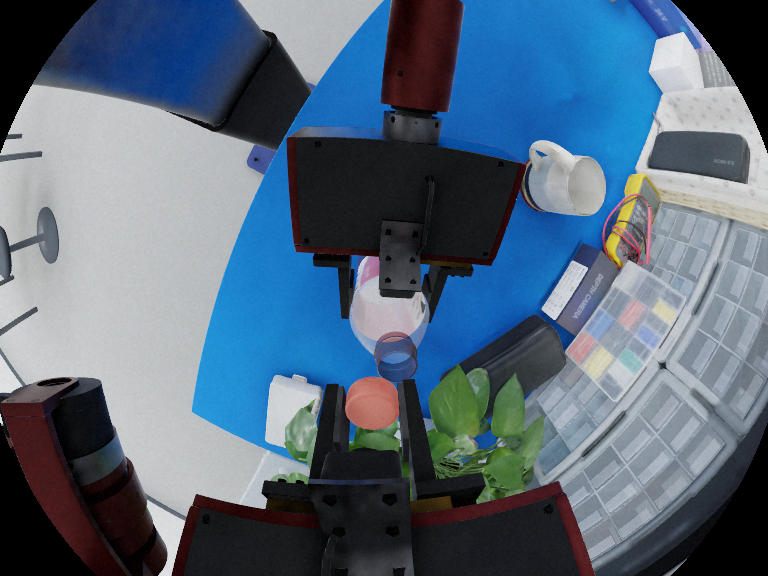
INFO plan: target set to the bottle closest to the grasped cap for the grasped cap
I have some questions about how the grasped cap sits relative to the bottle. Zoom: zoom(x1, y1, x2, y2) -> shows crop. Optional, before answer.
zoom(260, 290, 410, 440)
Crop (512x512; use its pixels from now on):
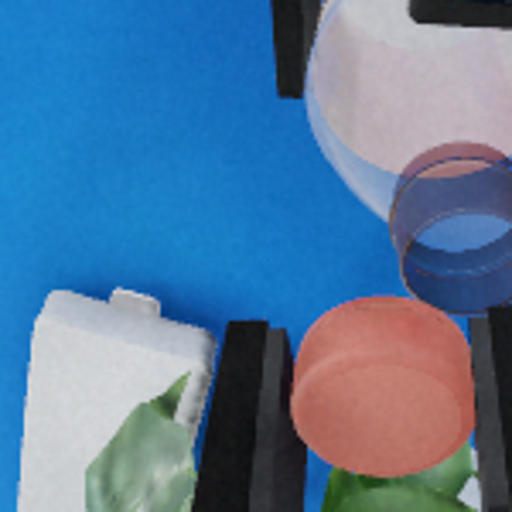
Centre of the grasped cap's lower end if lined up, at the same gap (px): (477, 318)
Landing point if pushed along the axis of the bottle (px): (383, 306)
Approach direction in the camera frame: [-0.04, -0.35, 0.94]
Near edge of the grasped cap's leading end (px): (376, 294)
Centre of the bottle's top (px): (469, 265)
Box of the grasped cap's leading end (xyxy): [297, 294, 471, 421]
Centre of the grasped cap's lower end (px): (384, 361)
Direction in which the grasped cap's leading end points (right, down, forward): [-0.03, -0.32, 0.95]
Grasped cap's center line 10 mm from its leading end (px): (384, 401)
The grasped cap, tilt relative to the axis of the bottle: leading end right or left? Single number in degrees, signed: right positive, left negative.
0
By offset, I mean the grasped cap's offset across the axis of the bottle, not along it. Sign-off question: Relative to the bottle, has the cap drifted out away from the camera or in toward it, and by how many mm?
Out away from the camera, 8.1 mm
